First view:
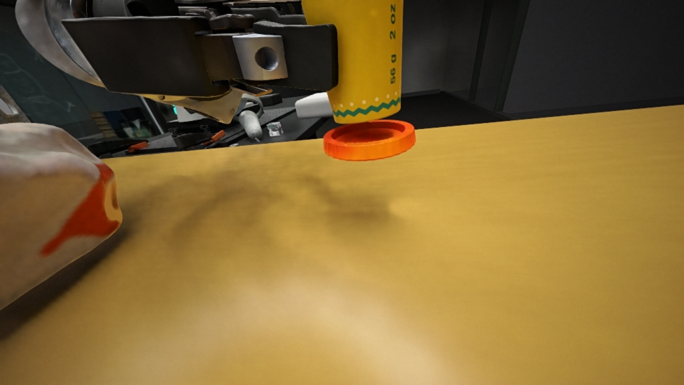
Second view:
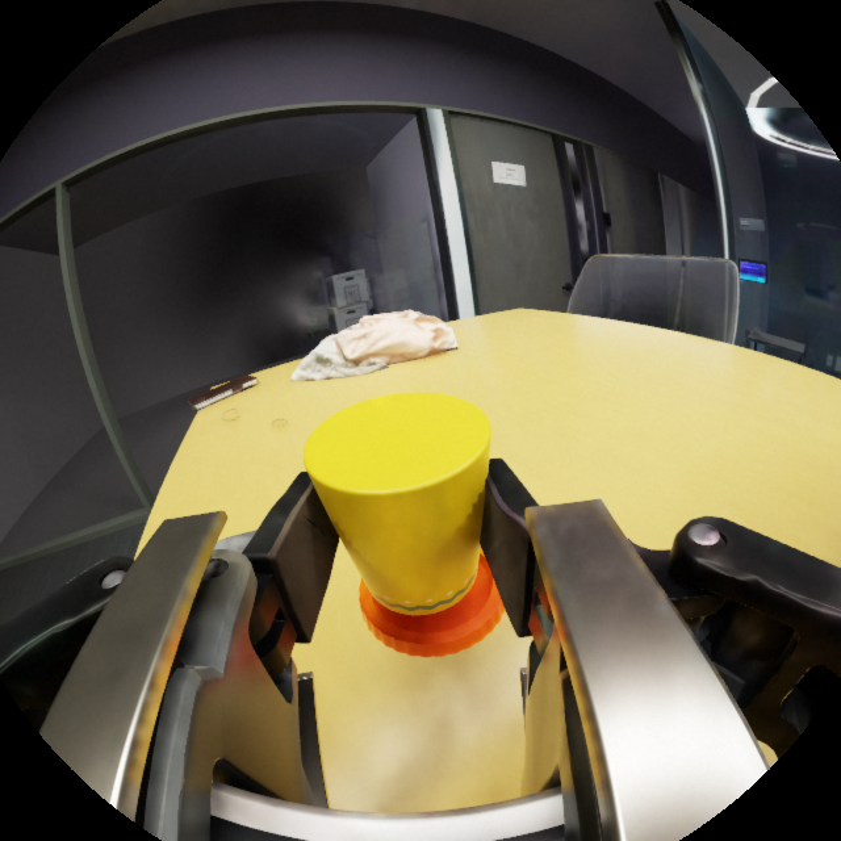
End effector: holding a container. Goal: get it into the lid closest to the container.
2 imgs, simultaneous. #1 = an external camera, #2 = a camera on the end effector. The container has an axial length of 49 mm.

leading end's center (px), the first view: [366, 114]
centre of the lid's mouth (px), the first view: [367, 130]
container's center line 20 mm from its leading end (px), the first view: [361, 71]
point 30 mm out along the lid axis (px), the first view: [362, 65]
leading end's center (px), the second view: [420, 568]
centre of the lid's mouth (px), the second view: [430, 580]
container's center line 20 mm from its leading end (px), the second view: [412, 523]
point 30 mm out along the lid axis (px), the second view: [416, 512]
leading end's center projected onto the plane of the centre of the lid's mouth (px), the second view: [424, 583]
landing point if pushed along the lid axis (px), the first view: [367, 129]

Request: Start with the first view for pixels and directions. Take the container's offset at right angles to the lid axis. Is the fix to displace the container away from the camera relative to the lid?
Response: No

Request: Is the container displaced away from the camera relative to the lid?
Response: Yes

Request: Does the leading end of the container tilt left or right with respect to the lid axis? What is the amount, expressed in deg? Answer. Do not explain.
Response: right, 4°

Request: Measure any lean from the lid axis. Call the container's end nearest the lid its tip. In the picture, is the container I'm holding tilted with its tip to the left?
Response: No
